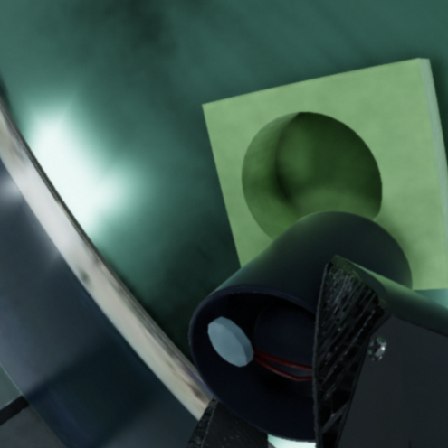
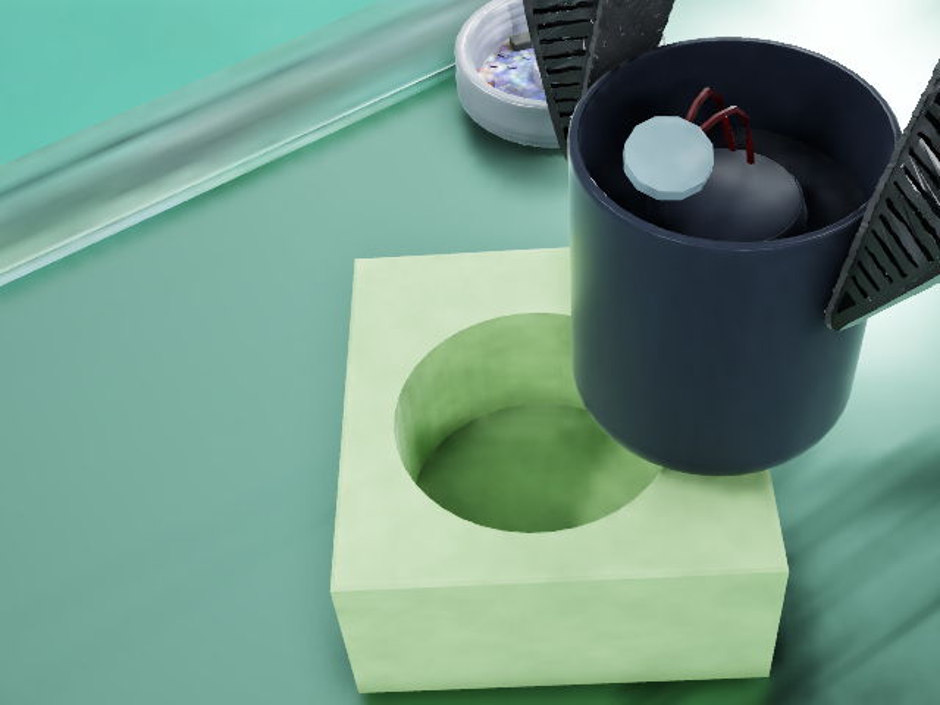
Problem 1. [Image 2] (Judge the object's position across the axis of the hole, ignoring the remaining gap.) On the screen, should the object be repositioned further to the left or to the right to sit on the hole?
It should be repositioned further to the left.

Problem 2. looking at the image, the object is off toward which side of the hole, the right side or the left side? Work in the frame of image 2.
the right side

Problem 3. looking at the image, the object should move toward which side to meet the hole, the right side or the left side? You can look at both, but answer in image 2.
the left side

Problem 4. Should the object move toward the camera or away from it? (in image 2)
toward

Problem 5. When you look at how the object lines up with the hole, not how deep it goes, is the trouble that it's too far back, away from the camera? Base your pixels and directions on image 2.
Yes

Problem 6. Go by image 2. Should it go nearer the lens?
Yes
